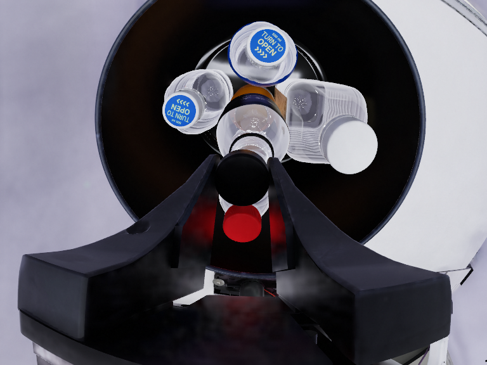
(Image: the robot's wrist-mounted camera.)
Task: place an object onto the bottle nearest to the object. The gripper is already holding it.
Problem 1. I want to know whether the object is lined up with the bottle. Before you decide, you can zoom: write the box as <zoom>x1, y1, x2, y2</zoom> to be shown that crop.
<zoom>210, 120, 310, 220</zoom>
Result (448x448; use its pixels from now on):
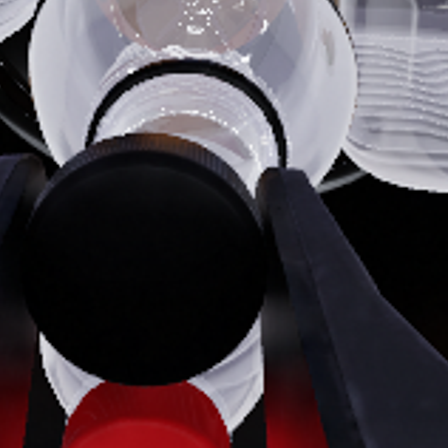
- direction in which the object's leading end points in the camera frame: [0.04, -0.33, 0.94]

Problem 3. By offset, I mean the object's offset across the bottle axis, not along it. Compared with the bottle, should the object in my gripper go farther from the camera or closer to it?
It should go closer to the camera.

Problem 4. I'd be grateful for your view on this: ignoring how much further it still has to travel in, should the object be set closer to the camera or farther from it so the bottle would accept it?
closer
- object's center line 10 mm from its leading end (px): (143, 272)
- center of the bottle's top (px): (182, 188)
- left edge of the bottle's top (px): (94, 177)
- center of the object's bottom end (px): (146, 247)

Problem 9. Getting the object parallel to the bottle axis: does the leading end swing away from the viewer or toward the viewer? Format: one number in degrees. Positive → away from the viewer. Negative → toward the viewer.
-8
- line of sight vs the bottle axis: 22 degrees
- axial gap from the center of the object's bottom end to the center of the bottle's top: 15.2 mm
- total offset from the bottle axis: 4.5 mm
